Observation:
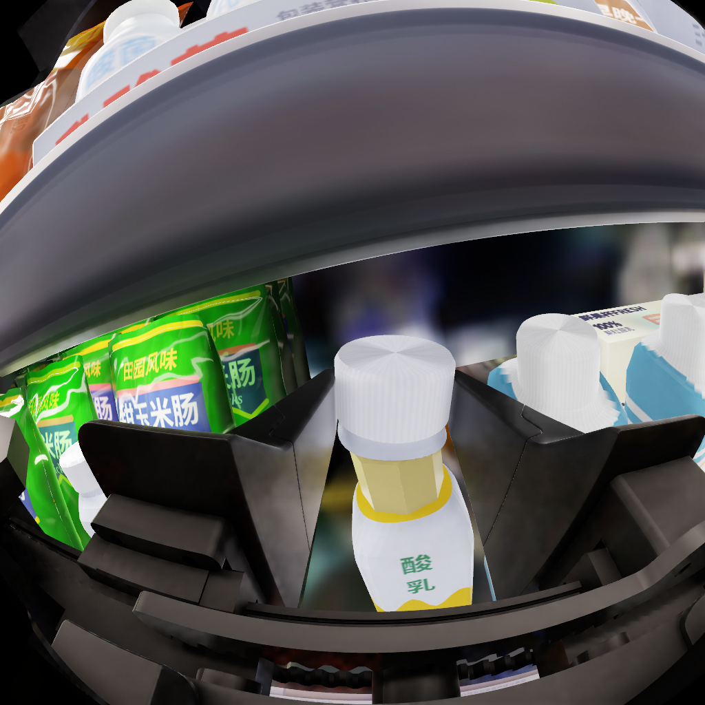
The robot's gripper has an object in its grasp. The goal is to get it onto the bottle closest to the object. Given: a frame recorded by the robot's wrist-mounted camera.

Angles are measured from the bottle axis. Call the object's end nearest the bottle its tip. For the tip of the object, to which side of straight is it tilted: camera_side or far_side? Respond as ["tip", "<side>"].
["tip", "far_side"]

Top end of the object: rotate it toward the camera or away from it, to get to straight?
Away

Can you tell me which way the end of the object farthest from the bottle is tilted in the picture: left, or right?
Right

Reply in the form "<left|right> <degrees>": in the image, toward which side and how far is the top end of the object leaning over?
right 12
